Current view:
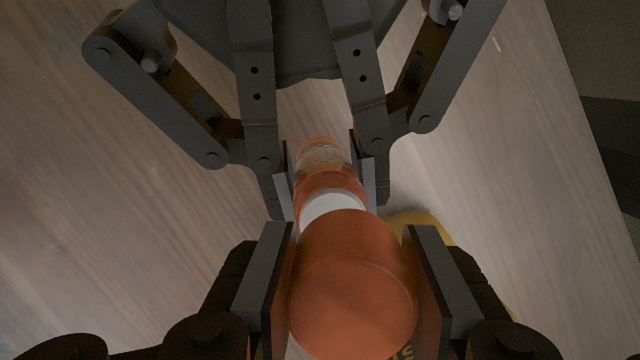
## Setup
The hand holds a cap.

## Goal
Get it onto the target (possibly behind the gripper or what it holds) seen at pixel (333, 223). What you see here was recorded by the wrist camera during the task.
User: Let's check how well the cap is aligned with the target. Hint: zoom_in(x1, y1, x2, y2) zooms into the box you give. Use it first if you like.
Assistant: zoom_in(250, 110, 500, 360)
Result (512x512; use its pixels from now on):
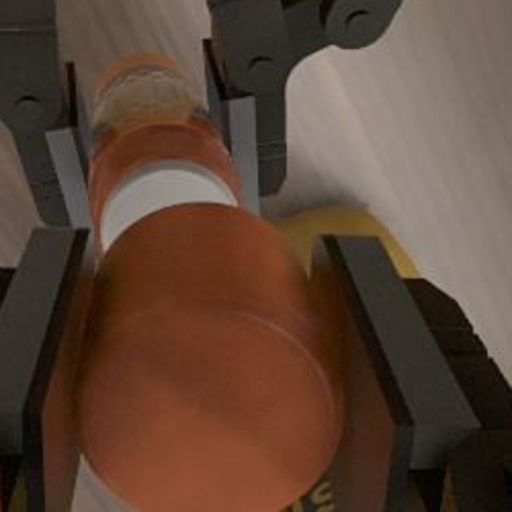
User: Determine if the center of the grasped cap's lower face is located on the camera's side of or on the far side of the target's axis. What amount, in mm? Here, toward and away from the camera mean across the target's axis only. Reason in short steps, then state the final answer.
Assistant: Leading end at [200, 302], target at [170, 232]
Gap along the axis ≈ 28.8 mm
Pushed straight on, it lands at [182, 221]
Its miss has a component of 7.8 px towards the camera
Scale that way ≈ 5.88 px/mm
Offset = 7.8 / 5.88 = 1.3 mm
Final answer: 1.3 mm to the camera's side
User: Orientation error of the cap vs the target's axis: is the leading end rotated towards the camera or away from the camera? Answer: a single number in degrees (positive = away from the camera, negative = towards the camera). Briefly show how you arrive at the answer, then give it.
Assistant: If it were straight, the cap would be seen about 27° from end-on
It's seen about 28° from end-on
Its tail end leans 28 - 27 = 1° away from the camera, so its leading end points towards the camera
Final answer: -1
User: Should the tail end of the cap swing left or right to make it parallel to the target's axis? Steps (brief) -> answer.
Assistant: Leading end at [200, 302]
20 mm back along its center line: [206, 394]
If it were straight, that would be at [219, 389]
The difference has a component of 14.2 px left
At about 9.72 px/mm, that's 14.2 / 9.72 = 1.5 mm
Its tail end leans asin(1.5 / 20) = 4° that way, so its leading end points right
Final answer: right
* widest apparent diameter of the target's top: 142 px
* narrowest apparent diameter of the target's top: 131 px
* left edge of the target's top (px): [100, 245]
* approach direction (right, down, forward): [-0.03, -0.26, 0.96]
